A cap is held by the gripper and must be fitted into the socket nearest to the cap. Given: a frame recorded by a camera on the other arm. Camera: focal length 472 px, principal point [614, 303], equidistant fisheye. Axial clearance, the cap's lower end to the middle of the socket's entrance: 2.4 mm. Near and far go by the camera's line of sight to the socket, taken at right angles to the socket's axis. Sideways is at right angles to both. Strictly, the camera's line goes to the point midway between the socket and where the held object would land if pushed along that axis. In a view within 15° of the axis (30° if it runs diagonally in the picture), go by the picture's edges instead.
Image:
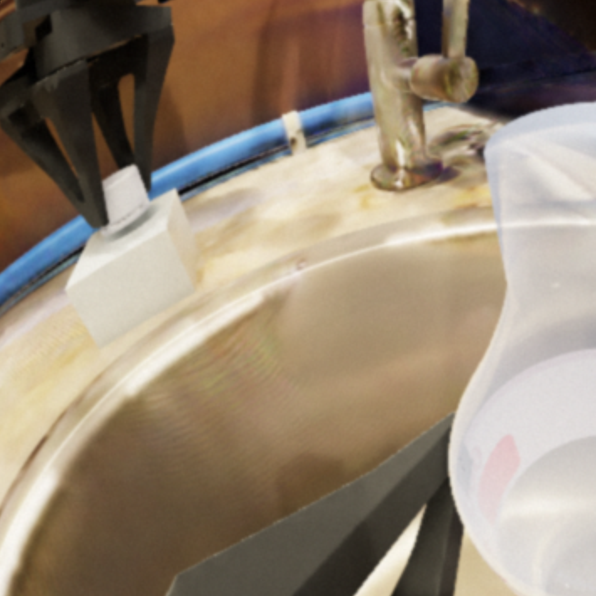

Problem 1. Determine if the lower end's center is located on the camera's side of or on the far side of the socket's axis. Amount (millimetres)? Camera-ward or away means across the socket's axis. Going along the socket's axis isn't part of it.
Can't tell exactly from this view: somewhere between 3.0 mm to the camera's side and 14.0 mm to the far side. I'd look again from closer, or from another side.

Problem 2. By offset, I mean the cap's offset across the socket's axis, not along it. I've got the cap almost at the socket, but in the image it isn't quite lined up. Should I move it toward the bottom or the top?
top

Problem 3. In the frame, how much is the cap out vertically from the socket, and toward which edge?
2.0 mm, toward the bottom edge
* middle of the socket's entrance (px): [131, 222]
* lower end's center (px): [126, 218]
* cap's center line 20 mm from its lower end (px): [111, 182]
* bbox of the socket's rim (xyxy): [103, 204, 160, 242]
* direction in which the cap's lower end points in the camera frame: [-0.01, 0.78, 0.63]
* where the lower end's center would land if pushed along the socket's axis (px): [127, 223]
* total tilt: 1°
